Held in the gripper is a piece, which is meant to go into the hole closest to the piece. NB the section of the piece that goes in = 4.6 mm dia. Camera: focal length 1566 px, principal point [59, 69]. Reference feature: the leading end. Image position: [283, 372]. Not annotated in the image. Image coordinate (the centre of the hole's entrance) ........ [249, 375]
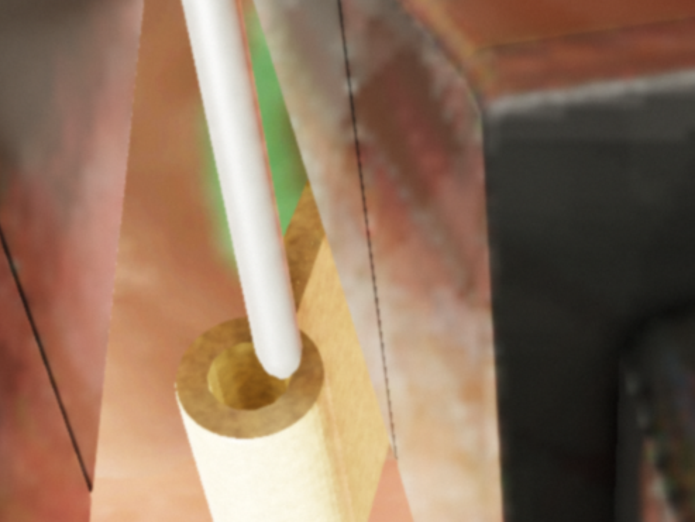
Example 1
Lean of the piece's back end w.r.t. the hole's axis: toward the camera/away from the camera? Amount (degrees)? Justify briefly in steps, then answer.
Leading end at [283, 372]
30 mm back along its center line: [241, 155]
If it were straight, that would be at [237, 160]
The difference has a component of 4.1 px away from the camera
At about 8.38 px/mm, that's 4.1 / 8.38 = 0.5 mm
Its back end leans asin(0.5 / 30) = 1° that way, so its leading end points toward the camera
Answer: Away, 1 degree
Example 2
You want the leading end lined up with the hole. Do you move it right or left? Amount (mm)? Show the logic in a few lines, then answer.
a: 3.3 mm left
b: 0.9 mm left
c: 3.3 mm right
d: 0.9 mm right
Leading end at [283, 372], hole at [249, 375]
Gap along the axis ≈ 2.3 mm
Pushed straight in, it lands at [286, 386]
Its miss has a component of 33.9 px right
Scale that way ≈ 10.12 px/mm
Offset = 33.9 / 10.12 = 3.3 mm
Answer: a
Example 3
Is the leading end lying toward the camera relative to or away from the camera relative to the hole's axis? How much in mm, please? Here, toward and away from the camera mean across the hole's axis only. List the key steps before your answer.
Leading end at [283, 372], hole at [249, 375]
Gap along the axis ≈ 2.3 mm
Pushed straight in, it lands at [286, 386]
Its miss has a component of 17.9 px toward the camera
Scale that way ≈ 8.29 px/mm
Offset = 17.9 / 8.29 = 2.2 mm
Answer: Toward, 2.2 mm
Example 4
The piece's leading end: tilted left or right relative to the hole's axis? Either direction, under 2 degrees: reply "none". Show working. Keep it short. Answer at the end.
Leading end at [283, 372]
30 mm back along its center line: [241, 155]
If it were straight, that would be at [237, 160]
The difference has a component of 5.6 px right
At about 11.78 px/mm, that's 5.6 / 11.78 = 0.5 mm
Its back end leans asin(0.5 / 30) = 1° that way, so its leading end points left
Answer: none
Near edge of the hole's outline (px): [256, 409]
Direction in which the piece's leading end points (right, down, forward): [0.21, 0.74, 0.64]
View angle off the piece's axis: 38 degrees
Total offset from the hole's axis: 4.0 mm
